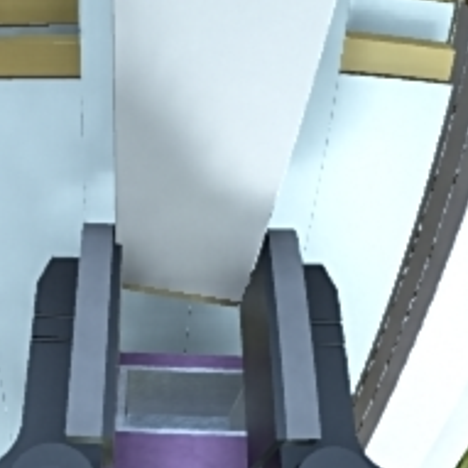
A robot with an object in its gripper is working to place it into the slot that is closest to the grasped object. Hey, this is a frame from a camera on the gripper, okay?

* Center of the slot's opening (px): (189, 400)
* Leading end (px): (179, 287)
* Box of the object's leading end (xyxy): [117, 267, 239, 308]
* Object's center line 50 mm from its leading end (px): (209, 94)
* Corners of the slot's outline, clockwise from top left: (127, 369), (250, 373), (251, 431), (124, 427)
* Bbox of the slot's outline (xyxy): [124, 369, 251, 431]
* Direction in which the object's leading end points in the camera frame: [0.04, 0.52, 0.85]
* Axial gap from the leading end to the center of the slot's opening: 21.9 mm
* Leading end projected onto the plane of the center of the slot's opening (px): (171, 335)

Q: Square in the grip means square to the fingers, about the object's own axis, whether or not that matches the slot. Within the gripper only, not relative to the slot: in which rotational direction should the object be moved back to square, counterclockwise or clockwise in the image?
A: Counterclockwise

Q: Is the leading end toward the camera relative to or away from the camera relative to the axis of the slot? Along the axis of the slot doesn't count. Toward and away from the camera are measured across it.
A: Away

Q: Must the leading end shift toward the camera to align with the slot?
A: Yes

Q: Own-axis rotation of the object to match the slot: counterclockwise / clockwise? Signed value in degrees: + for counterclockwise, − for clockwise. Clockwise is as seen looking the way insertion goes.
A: 8

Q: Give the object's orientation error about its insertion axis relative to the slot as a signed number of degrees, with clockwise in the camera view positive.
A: 8°
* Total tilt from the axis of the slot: 0°
